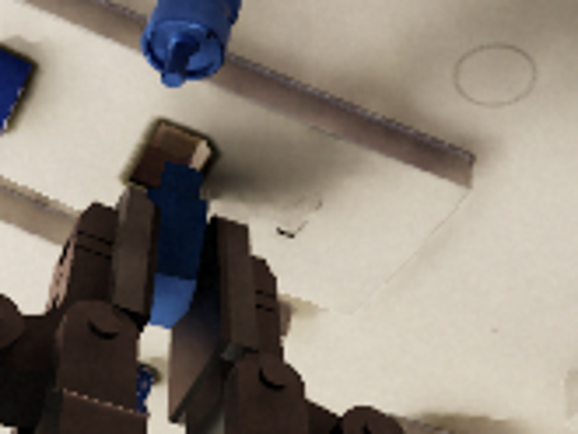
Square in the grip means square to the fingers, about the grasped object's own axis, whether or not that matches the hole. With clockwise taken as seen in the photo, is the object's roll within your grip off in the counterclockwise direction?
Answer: Yes
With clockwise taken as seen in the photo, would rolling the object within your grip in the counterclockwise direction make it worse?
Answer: Yes
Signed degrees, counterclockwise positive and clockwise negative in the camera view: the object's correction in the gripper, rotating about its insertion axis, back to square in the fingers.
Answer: -14°
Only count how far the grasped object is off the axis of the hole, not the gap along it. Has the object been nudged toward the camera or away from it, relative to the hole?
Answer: Away from it
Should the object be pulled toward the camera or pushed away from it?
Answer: pulled
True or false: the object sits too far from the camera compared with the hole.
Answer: True
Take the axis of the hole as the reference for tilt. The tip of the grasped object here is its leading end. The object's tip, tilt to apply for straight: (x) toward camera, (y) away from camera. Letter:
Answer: y
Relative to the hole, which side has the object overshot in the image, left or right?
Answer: Right
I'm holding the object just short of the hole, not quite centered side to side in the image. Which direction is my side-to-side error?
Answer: Rightward.
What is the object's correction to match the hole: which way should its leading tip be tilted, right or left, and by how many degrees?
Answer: Right, 4 degrees
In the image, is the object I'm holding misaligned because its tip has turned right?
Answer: No
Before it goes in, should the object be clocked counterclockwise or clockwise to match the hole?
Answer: clockwise
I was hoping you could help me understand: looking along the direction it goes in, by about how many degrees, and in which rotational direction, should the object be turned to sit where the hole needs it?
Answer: 13° clockwise
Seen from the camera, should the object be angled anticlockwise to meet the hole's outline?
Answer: No
